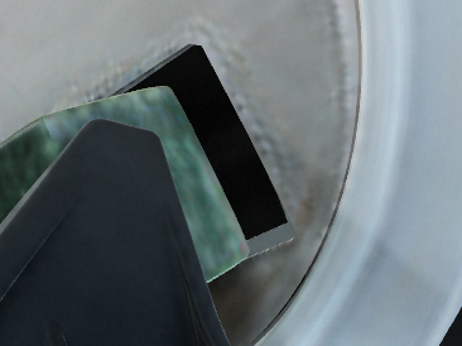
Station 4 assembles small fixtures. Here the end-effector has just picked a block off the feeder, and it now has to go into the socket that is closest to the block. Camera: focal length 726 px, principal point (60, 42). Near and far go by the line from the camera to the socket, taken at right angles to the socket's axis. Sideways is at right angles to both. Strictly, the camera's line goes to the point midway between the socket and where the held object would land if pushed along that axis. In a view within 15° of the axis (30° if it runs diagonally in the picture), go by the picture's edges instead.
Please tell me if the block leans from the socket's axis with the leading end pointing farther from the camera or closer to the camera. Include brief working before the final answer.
If it were straight, the block would be seen about 35° from end-on
It's seen about 42° from end-on
Its rear end leans 42 - 35 = 7° farther from the camera, so its leading end points closer to the camera
Answer: Closer
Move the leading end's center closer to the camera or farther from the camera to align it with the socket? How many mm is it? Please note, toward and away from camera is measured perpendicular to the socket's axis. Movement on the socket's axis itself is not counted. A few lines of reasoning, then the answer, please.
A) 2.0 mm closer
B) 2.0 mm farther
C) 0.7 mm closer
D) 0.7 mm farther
Leading end at (150, 195), socket at (161, 178)
Gap along the axis ≈ 2.1 mm
Pushed straight in, it lands at (156, 192)
Its miss has a component of 9.8 px farther from the camera
Scale that way ≈ 4.84 px/mm
Offset = 9.8 / 4.84 = 2.0 mm
Answer: A
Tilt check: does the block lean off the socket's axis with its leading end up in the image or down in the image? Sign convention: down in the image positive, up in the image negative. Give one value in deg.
-1
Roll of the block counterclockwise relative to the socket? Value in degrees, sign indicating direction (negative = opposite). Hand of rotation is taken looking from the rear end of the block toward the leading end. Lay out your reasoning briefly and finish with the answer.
Across its leading end, its midline runs from (114, 116) to (188, 278)
Matched to the socket, that would run from (113, 117) to (190, 278)
So it's rolled about 1° clockwise
Answer: -1
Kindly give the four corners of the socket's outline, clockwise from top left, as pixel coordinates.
(50, 132), (197, 37), (303, 236), (129, 307)
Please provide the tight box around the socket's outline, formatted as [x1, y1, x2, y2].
[50, 37, 303, 307]
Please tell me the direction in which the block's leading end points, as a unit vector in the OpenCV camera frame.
[0.71, -0.11, 0.70]
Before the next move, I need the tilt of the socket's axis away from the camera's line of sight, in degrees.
34
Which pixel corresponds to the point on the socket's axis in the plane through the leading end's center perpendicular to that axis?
(155, 180)
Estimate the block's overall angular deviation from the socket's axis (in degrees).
7
